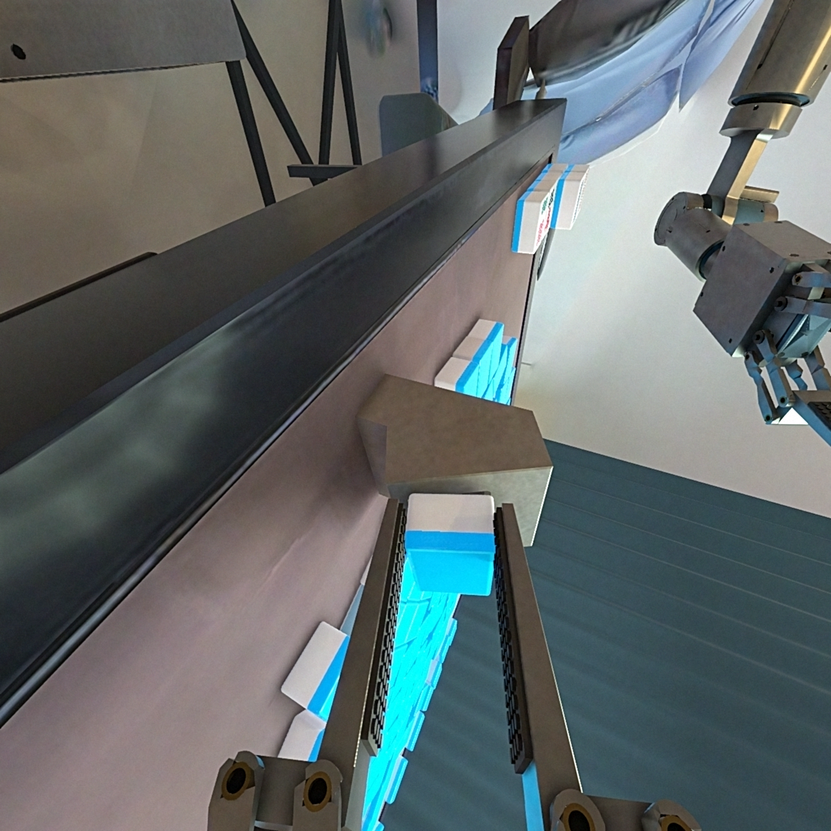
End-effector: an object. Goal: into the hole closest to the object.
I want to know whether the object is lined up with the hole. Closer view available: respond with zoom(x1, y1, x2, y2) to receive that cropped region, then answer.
zoom(380, 460, 520, 600)
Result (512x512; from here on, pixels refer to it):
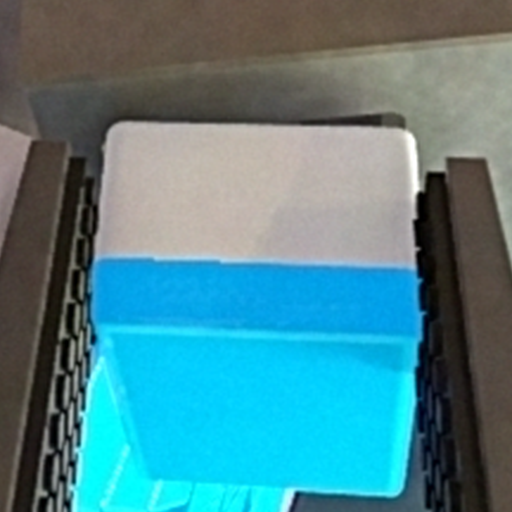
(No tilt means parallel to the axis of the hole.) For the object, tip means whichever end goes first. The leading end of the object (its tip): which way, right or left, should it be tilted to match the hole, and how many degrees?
Left, 7°
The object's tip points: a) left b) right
b
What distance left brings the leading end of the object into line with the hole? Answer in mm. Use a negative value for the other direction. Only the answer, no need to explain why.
0
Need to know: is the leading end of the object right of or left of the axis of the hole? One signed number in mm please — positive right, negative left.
0
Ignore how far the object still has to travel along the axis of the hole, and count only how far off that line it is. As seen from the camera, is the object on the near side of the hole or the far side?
near
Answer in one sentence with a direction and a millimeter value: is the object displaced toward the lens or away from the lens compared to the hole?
It is displaced 6 mm toward the lens.
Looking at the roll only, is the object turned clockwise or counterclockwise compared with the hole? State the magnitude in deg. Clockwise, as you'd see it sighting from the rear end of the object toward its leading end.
1 deg clockwise
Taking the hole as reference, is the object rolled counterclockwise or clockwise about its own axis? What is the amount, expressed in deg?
1 deg clockwise
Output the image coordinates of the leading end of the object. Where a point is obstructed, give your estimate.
(264, 226)
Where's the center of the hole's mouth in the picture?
(262, 227)
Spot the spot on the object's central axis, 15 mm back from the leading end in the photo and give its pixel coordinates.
(262, 337)
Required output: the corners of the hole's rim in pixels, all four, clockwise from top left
(99, 138), (406, 110), (395, 299), (147, 319)
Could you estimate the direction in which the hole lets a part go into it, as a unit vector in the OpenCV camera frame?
[-0.03, -0.71, 0.70]
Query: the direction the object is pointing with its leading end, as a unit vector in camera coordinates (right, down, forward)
[0.09, -0.72, 0.69]
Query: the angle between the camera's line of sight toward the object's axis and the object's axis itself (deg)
62
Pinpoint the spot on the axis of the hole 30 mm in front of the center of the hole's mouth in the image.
(287, 456)
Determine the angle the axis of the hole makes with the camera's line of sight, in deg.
63
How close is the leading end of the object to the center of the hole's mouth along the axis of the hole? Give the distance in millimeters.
3 mm
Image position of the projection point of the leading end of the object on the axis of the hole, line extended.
(264, 246)
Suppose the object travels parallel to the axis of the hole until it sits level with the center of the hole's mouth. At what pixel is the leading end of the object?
(262, 206)
